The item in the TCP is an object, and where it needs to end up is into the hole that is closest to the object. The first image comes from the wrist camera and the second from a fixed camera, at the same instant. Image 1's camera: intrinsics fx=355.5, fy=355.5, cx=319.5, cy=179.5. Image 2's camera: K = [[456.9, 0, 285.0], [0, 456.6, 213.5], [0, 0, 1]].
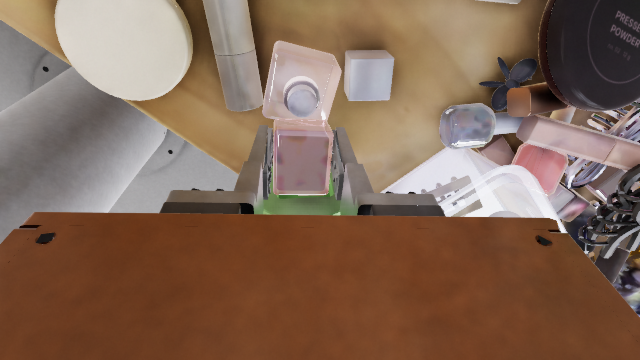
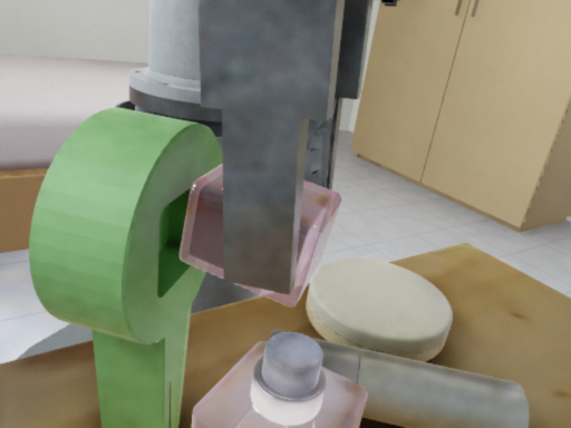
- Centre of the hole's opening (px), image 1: (304, 184)
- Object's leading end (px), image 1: (299, 185)
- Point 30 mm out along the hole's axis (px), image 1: (303, 135)
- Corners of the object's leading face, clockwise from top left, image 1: (272, 175), (322, 176), (328, 196), (272, 196)
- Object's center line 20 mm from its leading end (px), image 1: (301, 150)
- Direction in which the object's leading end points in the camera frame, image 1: [-0.07, 0.91, 0.42]
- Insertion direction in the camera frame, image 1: [0.00, 0.85, 0.53]
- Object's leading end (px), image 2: (208, 204)
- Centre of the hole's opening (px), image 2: (184, 234)
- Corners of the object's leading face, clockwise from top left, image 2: (189, 180), (237, 151), (222, 222), (175, 263)
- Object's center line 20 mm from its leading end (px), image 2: (274, 231)
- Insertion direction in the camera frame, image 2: [-0.96, -0.22, 0.16]
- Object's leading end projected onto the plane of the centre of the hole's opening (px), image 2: (191, 200)
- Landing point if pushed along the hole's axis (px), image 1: (299, 193)

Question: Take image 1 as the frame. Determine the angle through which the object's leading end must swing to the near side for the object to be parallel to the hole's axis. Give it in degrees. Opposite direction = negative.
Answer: -7

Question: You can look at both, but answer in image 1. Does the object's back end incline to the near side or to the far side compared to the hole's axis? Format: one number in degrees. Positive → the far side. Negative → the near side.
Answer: 7

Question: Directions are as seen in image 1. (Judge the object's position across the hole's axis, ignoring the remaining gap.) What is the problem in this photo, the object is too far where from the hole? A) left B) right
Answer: A

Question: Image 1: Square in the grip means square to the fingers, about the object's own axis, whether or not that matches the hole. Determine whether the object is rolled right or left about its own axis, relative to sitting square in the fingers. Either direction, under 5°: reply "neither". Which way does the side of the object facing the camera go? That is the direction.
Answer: neither

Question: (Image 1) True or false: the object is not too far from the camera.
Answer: True

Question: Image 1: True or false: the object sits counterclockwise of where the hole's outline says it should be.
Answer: True.

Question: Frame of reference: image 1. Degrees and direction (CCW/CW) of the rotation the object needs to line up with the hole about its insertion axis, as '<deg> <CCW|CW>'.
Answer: 2 CW

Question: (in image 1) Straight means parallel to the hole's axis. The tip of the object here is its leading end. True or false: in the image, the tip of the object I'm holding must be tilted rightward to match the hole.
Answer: True
